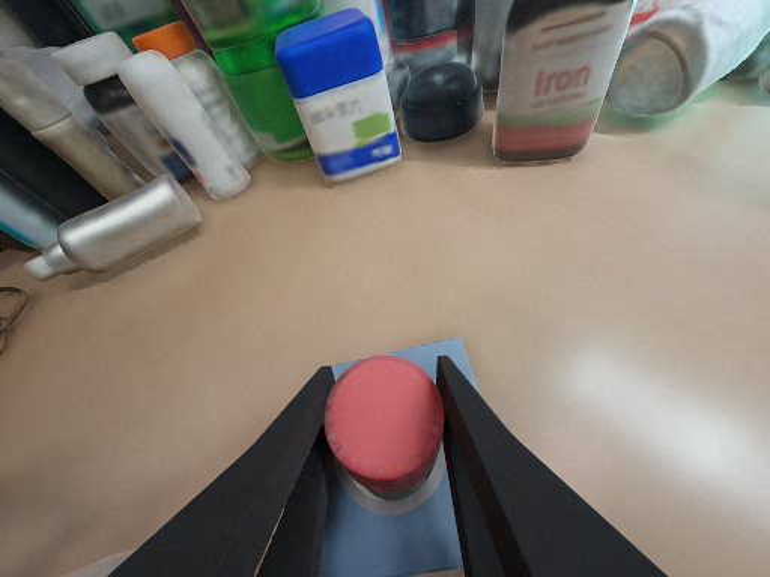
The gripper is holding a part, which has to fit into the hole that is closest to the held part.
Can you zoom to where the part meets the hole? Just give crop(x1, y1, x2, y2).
crop(280, 350, 480, 550)
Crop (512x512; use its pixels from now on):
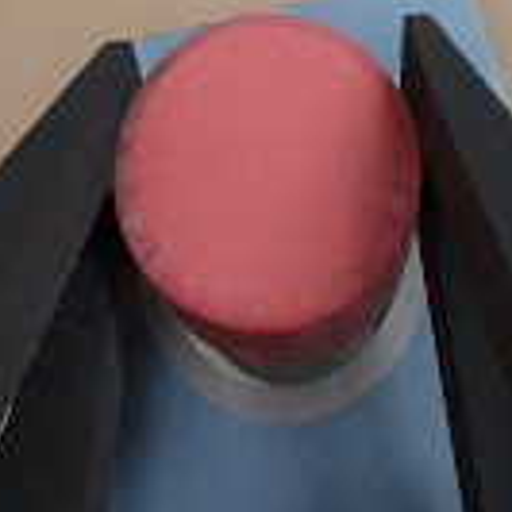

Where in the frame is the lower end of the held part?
[276, 199]

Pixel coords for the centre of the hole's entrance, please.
[278, 231]

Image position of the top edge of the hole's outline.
[277, 104]

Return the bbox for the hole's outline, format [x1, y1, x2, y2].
[159, 105, 404, 386]

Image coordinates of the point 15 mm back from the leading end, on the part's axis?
[265, 156]

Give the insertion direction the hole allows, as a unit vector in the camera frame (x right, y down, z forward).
[0.23, 0.59, 0.78]

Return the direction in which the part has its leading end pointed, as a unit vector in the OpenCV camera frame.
[0.08, 0.66, 0.75]

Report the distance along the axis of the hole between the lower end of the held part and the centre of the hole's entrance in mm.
15.7 mm

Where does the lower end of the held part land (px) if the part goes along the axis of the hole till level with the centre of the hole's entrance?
[301, 223]

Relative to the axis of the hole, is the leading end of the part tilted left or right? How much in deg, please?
Left, 8.7°

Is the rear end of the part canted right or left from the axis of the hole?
Right

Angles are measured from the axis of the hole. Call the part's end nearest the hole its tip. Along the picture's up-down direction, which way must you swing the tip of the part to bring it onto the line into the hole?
Upward

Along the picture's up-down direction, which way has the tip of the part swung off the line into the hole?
Downward

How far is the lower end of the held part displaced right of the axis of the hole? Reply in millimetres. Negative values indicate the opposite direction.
3.3
